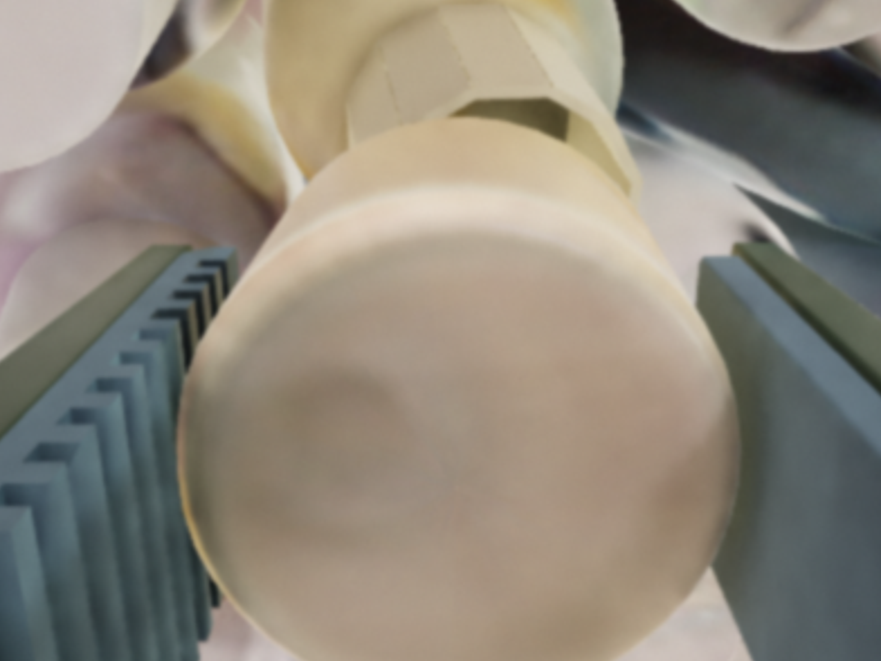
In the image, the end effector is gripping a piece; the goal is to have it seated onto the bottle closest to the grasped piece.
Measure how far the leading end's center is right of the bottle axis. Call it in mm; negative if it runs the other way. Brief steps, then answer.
Leading end at (462, 322), bottle at (503, 221)
Gap along the axis ≈ 22.4 mm
Pushed straight on, it lands at (431, 212)
Its miss has a component of 66.0 px left
Scale that way ≈ 8.55 px/mm
Offset = 66.0 / 8.55 = 7.7 mm
=> -7.7
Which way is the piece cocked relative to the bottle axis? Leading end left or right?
right
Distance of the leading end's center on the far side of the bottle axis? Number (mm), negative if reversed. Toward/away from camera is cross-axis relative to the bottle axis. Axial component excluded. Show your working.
Leading end at (462, 322), bottle at (503, 221)
Gap along the axis ≈ 22.4 mm
Pushed straight on, it lands at (431, 212)
Its miss has a component of 32.3 px closer to the camera
Scale that way ≈ 7.41 px/mm
Offset = 32.3 / 7.41 = 4.4 mm
=> -4.4
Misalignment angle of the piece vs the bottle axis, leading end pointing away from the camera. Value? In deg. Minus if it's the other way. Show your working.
Leading end at (462, 322)
30 mm back along its center line: (465, 470)
If it were straight, that would be at (528, 556)
The difference has a component of 86.2 px closer to the camera
At about 9.66 px/mm, that's 86.2 / 9.66 = 8.9 mm
Its rear end leans asin(8.9 / 30) = 17° that way, so its leading end points farther from the camera
=> 17
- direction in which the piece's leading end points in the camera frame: [-0.01, -0.36, 0.93]
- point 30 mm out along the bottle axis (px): (566, 377)
